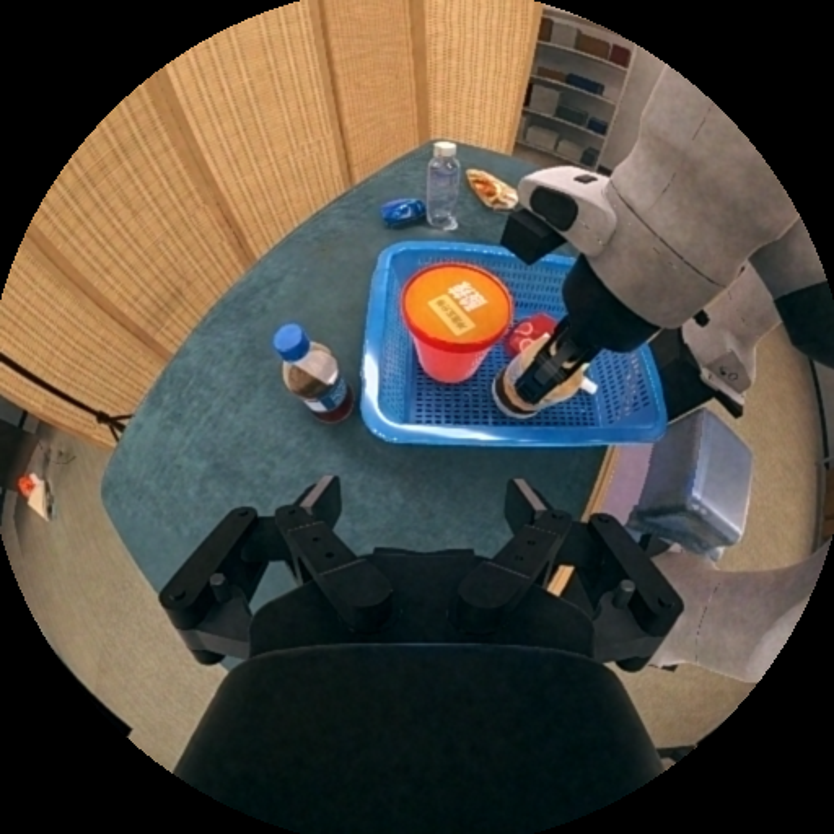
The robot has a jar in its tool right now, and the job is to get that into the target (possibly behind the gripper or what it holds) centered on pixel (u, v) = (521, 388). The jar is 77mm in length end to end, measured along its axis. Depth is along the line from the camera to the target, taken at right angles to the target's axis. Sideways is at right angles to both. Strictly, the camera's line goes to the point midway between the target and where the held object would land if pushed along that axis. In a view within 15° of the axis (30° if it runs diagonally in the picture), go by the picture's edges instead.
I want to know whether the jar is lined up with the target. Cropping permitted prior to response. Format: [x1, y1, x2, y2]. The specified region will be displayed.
[440, 310, 610, 480]
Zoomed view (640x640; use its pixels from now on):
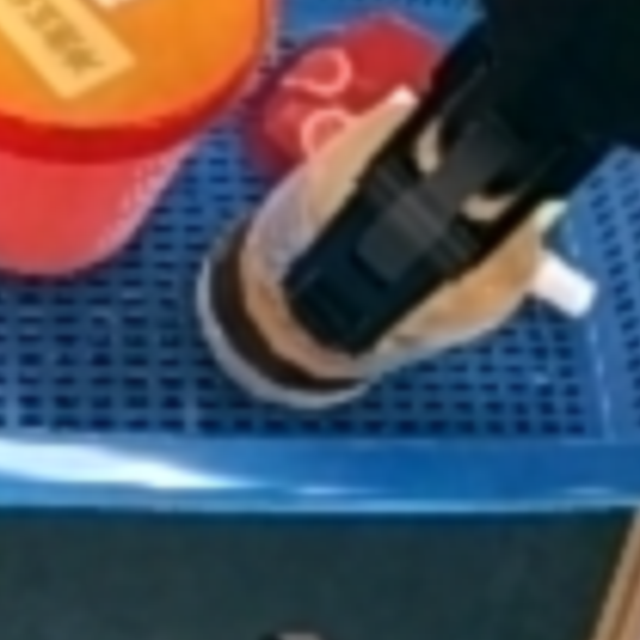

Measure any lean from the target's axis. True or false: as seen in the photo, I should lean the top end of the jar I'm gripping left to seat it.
True

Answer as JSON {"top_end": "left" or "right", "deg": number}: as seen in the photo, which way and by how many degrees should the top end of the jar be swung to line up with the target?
{"top_end": "left", "deg": 11.2}

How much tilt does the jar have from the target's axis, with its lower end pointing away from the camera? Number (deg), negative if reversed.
+2.0
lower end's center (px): (330, 282)
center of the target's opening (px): (307, 295)

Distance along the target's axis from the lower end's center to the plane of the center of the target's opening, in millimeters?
Unclear at this size: probably 3 to 41 mm. A closer look would help.
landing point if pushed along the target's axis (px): (316, 300)
